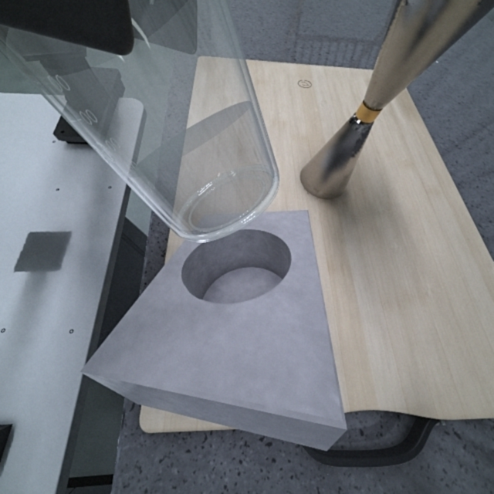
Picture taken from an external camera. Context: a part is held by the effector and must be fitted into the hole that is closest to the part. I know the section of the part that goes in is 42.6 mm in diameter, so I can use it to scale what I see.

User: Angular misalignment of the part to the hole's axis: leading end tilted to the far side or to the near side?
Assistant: far side

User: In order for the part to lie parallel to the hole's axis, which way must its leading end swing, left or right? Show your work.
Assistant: Leading end at x=226, y=202
30 mm back along its center line: x=172, y=110
If it were straight, that would be at x=203, y=99
The difference has a component of 32.1 px left
At about 3.76 px/mm, that's 32.1 / 3.76 = 8.5 mm
Its back end leans asin(8.5 / 30) = 16° that way, so its leading end points right
=> left

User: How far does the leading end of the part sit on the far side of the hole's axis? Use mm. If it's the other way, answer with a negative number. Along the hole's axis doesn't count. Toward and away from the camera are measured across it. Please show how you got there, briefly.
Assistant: Leading end at x=226, y=202, hole at x=235, y=257
Gap along the axis ≈ 24.1 mm
Pushed straight in, it lands at x=237, y=252
Its miss has a component of 4.6 px to the far side
Scale that way ≈ 1.38 px/mm
Offset = 4.6 / 1.38 = 3.3 mm
=> 3.3
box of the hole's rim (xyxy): [181, 229, 291, 303]
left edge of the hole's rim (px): x=181, y=270
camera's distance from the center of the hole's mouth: 7.8 cm
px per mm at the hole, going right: 2.3
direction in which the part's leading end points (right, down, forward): [0.39, 0.64, 0.67]
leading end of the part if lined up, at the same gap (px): x=223, y=206
